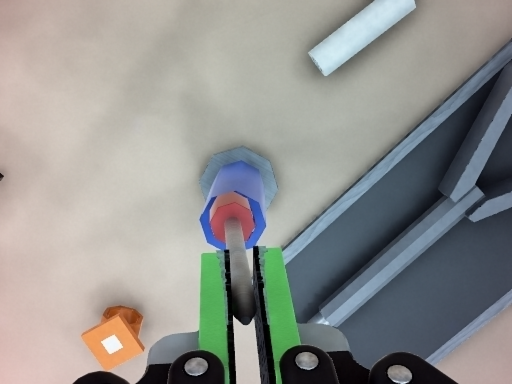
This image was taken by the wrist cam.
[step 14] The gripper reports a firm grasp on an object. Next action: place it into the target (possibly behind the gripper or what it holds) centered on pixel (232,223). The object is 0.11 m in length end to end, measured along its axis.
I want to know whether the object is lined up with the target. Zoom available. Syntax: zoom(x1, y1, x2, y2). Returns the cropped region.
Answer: zoom(160, 130, 320, 290)
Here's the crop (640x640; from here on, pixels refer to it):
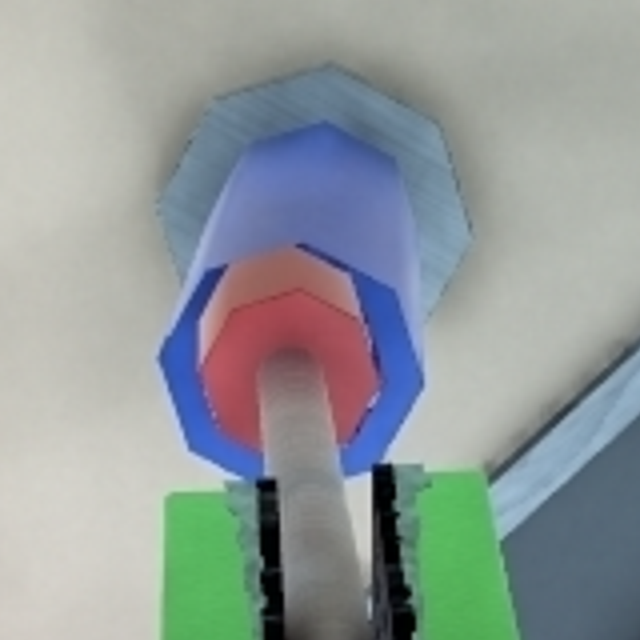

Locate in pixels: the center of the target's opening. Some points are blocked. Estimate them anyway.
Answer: x=291, y=372

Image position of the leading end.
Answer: x=283, y=326

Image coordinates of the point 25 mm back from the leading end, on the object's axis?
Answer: x=292, y=389

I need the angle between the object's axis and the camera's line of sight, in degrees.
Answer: 15

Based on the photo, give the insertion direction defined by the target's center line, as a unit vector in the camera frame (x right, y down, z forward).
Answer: [0.01, -0.24, 0.97]

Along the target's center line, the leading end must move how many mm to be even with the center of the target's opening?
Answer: 10 mm

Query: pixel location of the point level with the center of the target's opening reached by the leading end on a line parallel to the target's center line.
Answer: x=287, y=303

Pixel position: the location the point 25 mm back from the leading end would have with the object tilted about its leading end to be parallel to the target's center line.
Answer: x=271, y=393

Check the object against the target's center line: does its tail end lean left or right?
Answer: right

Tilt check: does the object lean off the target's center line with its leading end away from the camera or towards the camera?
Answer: away

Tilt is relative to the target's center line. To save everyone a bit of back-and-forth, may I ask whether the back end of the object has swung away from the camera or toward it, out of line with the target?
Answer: Toward

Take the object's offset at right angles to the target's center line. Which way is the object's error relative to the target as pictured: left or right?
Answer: Left

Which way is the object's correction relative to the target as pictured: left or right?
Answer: Right

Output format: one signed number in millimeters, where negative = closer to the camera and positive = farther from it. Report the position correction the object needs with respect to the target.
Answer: 8

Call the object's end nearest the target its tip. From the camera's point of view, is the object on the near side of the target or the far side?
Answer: The near side.
